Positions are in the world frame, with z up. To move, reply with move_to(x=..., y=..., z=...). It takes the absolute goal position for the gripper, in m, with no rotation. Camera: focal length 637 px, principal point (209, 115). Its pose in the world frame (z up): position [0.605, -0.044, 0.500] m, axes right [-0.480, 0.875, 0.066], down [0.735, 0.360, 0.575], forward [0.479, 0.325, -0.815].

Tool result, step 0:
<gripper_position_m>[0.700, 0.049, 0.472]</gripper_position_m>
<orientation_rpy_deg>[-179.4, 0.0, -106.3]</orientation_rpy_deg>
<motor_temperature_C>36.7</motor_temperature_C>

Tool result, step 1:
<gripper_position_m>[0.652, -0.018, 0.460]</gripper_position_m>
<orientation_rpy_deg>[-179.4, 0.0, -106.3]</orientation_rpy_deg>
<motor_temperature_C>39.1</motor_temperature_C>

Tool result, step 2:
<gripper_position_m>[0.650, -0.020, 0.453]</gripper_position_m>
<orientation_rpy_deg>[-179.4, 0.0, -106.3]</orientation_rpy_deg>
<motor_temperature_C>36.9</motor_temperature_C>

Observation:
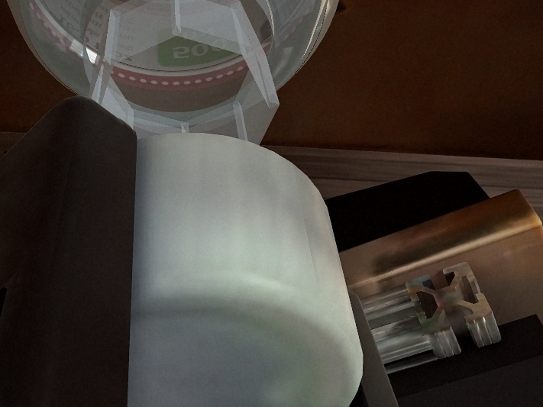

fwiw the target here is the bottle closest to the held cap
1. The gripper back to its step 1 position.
move_to(x=0.652, y=-0.018, z=0.460)
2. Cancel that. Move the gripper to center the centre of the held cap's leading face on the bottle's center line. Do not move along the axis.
move_to(x=0.648, y=-0.021, z=0.453)
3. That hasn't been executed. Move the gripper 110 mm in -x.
move_to(x=0.540, y=-0.020, z=0.453)
